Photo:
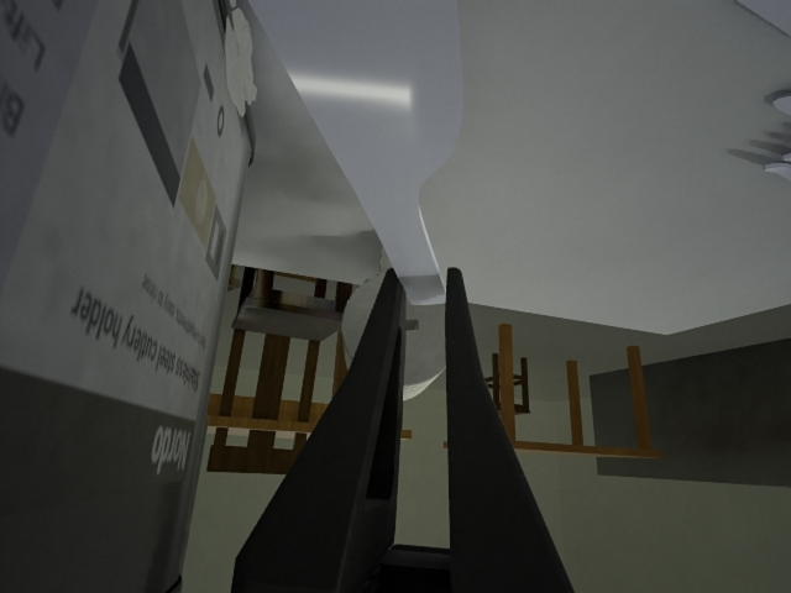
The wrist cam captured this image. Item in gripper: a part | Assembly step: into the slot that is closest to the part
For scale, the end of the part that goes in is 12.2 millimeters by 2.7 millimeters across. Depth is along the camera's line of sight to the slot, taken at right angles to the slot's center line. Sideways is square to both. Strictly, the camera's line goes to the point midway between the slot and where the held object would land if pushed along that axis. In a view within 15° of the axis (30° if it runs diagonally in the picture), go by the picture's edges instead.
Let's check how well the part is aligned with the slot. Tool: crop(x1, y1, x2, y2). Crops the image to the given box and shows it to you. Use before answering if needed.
crop(360, 240, 490, 370)
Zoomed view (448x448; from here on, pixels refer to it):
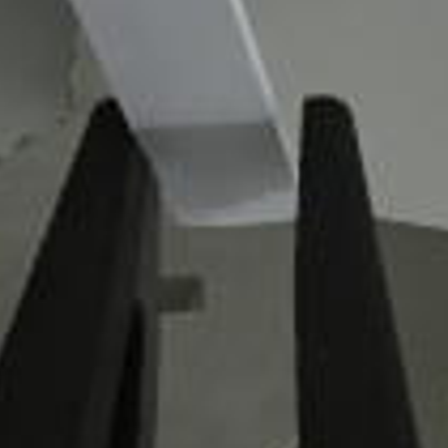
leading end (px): (242, 216)
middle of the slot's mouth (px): (145, 296)
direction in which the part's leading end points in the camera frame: [0.13, 0.23, 0.96]
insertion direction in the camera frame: [-0.08, 0.32, 0.94]
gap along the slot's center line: 41.4 mm
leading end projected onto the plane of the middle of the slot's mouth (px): (192, 322)
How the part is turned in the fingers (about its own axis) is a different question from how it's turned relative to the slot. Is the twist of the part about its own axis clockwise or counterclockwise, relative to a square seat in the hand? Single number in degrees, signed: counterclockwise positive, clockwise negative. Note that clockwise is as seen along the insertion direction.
5
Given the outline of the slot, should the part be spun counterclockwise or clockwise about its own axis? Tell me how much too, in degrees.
1° counterclockwise
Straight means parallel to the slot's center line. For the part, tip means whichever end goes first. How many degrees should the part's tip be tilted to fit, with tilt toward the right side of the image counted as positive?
-9°
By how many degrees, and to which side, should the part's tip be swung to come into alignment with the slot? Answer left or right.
9 degrees, left
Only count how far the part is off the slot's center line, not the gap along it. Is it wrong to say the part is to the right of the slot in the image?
No
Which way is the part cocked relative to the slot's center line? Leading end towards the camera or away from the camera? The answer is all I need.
away
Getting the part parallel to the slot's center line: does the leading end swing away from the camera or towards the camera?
towards
